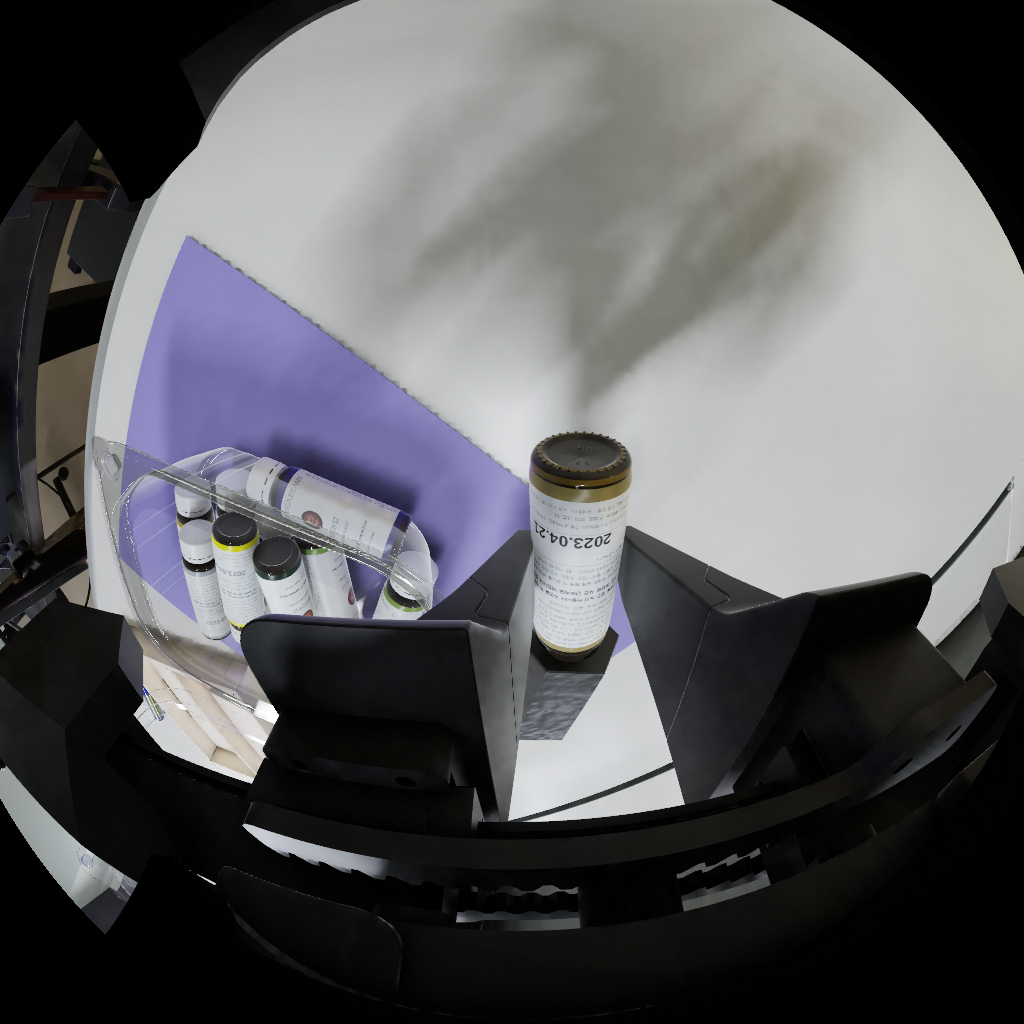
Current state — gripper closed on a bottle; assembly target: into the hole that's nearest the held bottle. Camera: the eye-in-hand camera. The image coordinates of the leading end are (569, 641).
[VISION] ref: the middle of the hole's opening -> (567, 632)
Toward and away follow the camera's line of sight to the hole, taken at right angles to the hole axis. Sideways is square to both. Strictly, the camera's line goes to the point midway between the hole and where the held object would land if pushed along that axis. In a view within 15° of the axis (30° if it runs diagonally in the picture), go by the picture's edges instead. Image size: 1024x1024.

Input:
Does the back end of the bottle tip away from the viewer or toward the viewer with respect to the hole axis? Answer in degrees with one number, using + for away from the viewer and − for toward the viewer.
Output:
-10.4
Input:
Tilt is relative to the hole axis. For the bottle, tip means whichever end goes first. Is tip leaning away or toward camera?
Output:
away
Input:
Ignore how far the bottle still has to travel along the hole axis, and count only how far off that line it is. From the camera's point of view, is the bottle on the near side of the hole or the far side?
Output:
The near side.
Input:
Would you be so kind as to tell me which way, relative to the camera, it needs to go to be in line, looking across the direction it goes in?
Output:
Away from the camera
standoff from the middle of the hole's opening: 5.0 mm
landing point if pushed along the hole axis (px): (565, 651)
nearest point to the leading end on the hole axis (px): (572, 622)
